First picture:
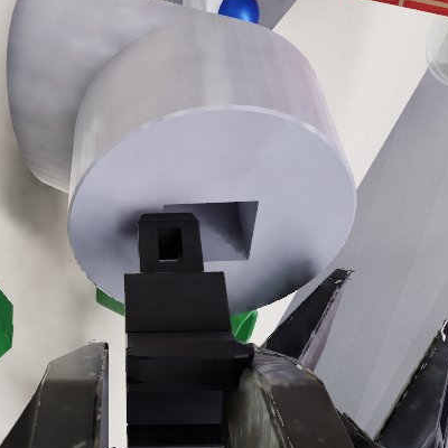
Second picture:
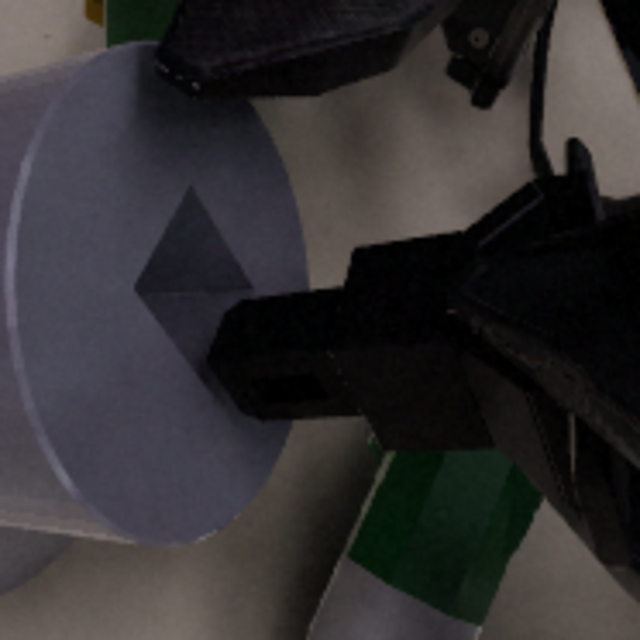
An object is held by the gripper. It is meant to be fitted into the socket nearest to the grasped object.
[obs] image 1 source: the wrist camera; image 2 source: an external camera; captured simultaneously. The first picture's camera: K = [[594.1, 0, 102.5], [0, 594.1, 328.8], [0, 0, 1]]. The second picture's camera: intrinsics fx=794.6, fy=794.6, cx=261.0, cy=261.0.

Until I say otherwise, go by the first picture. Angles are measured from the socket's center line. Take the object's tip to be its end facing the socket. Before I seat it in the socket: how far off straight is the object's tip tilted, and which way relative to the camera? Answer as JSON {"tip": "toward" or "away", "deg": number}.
{"tip": "toward", "deg": 5}

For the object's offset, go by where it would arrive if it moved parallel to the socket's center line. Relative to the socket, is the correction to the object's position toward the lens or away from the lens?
Away from the lens

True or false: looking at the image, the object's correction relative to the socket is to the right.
True

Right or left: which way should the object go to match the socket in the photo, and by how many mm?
Right, 8.5 mm

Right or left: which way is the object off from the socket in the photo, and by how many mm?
Left, 8.5 mm

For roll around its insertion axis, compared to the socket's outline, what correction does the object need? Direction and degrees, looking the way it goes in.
Counterclockwise 2°

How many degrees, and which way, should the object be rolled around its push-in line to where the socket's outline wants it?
2° counterclockwise.

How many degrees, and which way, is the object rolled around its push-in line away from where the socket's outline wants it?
2° clockwise.
